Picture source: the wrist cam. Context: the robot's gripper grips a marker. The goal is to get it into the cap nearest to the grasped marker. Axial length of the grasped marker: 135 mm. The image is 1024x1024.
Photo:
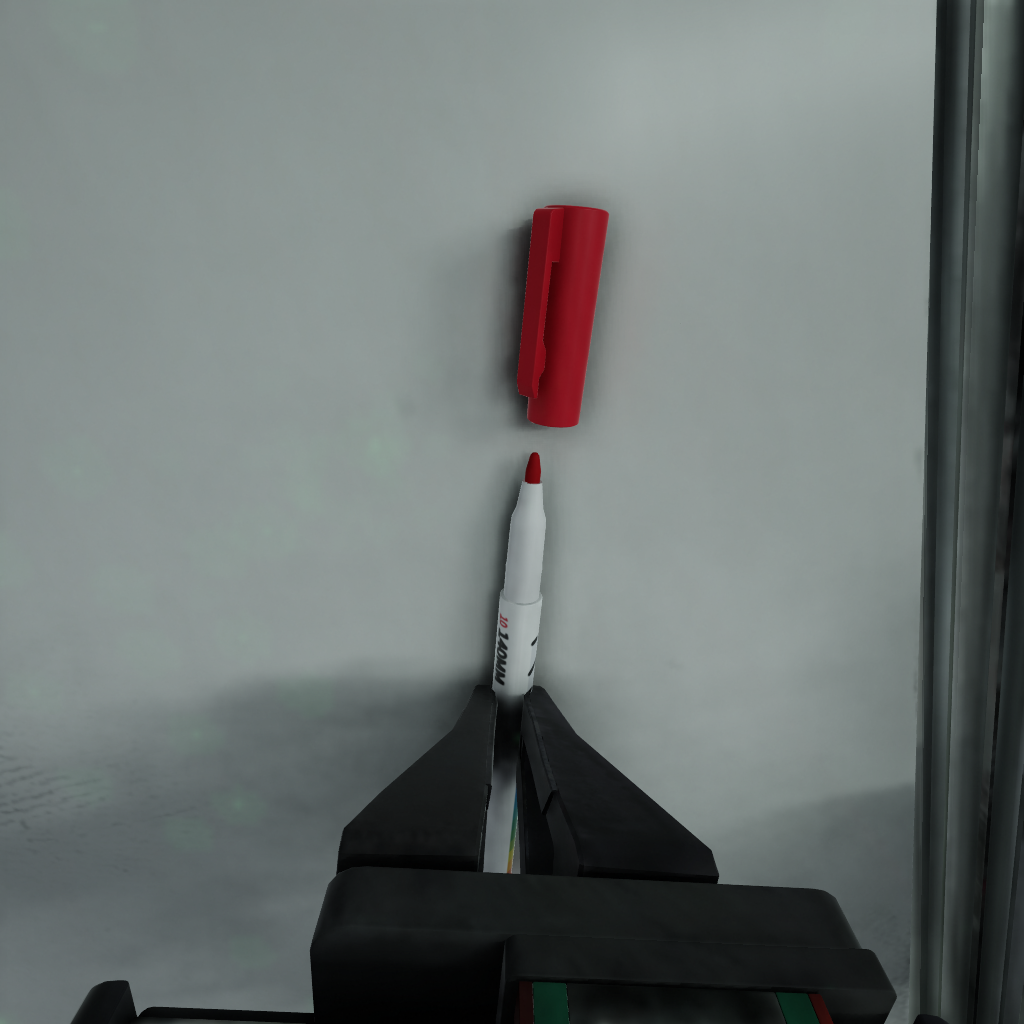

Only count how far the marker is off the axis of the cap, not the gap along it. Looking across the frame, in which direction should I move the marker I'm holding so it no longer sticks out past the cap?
To the right.
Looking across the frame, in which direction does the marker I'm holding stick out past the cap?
To the left.
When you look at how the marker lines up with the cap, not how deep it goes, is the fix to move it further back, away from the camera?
No
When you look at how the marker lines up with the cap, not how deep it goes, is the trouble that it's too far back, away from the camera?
Yes
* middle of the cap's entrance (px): (552, 420)
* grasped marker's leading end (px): (535, 452)
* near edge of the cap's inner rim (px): (552, 426)
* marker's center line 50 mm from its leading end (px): (516, 647)
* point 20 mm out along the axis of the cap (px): (543, 509)
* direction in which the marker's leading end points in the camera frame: [0.08, -0.93, -0.37]
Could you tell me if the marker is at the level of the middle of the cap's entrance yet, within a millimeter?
no
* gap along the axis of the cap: 0.76 cm
